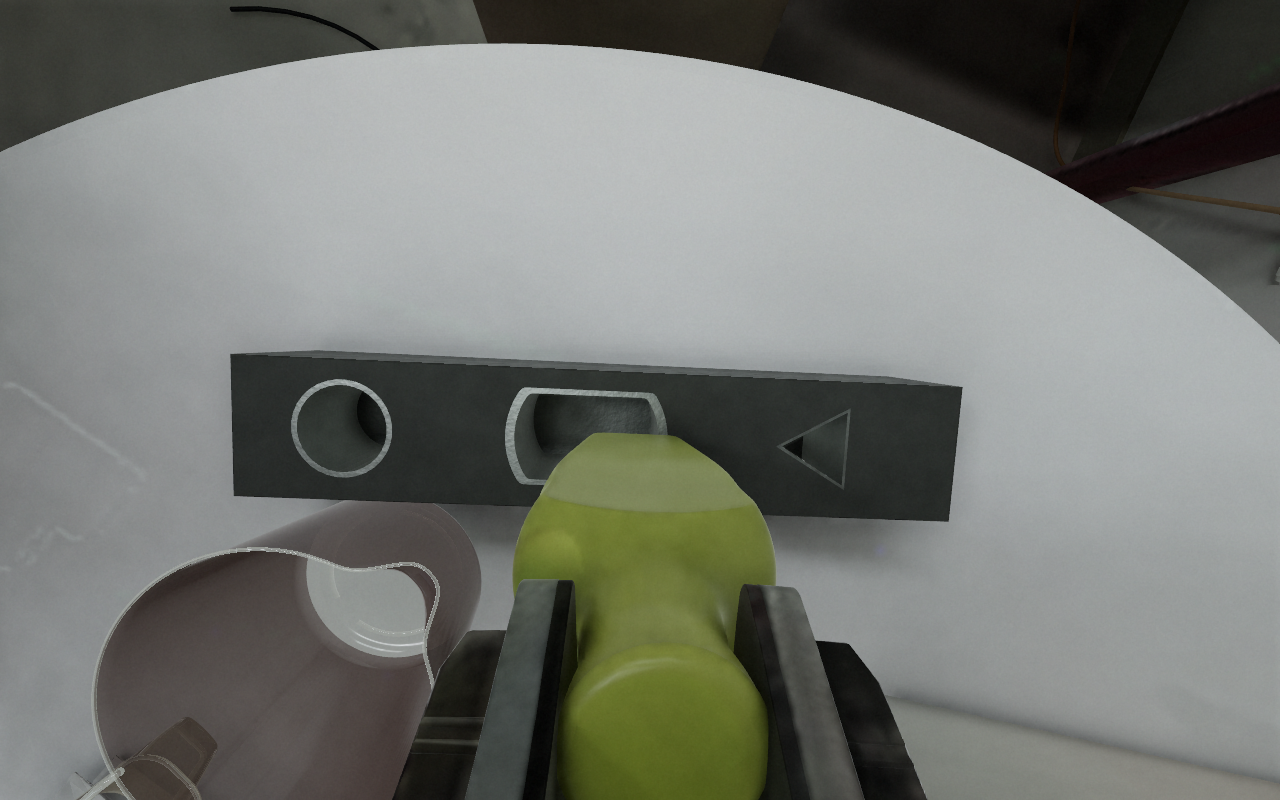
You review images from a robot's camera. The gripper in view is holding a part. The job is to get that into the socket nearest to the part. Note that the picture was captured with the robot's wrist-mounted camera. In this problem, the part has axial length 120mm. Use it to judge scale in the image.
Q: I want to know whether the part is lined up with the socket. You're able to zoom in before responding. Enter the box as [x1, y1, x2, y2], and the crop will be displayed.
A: [290, 290, 800, 800]
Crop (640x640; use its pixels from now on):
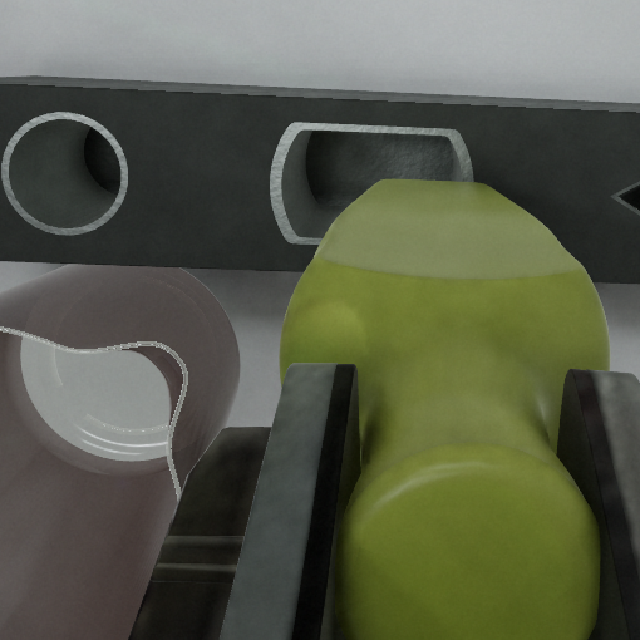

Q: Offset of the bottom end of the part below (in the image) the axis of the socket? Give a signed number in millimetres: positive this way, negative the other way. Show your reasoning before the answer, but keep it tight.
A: Leading end at (431, 226), socket at (372, 186)
Gap along the axis ≈ 2.1 mm
Pushed straight in, it lands at (431, 224)
Its miss has a component of 38.5 px down in the image
Scale that way ≈ 4.15 px/mm
Offset = 38.5 / 4.15 = 9.3 mm
=> +9.3

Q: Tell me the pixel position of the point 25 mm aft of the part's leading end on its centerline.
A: (434, 254)

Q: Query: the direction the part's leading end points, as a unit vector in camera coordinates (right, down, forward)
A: [-0.04, -0.11, 0.99]
